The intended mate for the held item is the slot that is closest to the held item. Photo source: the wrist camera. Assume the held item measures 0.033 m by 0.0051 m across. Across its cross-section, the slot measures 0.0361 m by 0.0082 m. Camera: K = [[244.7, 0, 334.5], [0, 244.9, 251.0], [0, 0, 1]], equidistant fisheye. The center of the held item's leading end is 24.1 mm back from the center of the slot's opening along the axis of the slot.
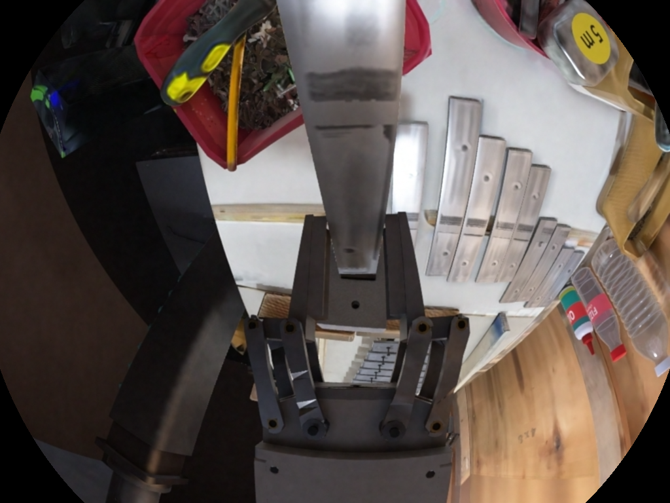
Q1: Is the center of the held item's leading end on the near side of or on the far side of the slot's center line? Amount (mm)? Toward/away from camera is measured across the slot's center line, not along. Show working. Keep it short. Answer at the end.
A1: Leading end at (357, 271), slot at (357, 276)
Gap along the axis ≈ 24.1 mm
Pushed straight in, it lands at (357, 279)
Its miss has a component of 3.4 px to the near side
Scale that way ≈ 0.97 px/mm
Offset = 3.4 / 0.97 = 3.5 mm
So: near side, 3.5 mm

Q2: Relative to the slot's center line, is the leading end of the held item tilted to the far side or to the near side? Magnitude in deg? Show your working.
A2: If it were straight, the held item would be seen about 20° from end-on
It's seen about 20° from end-on
Its tail end leans 20 - 20 = 0°
So: 0°

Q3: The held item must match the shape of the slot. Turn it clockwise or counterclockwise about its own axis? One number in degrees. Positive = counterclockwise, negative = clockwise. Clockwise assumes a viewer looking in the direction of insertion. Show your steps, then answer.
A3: Across its leading end, its midline runs from (338, 271) to (376, 270)
Matched to the slot, that would run from (338, 269) to (376, 272)
So it's rolled about 5° counterclockwise
So: -5
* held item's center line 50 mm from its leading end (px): (356, 246)
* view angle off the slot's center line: 19°
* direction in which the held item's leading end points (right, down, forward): [0.09, 0.42, 0.90]
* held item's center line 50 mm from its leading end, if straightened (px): (356, 246)
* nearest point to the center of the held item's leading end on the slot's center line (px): (357, 267)
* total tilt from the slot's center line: 0°
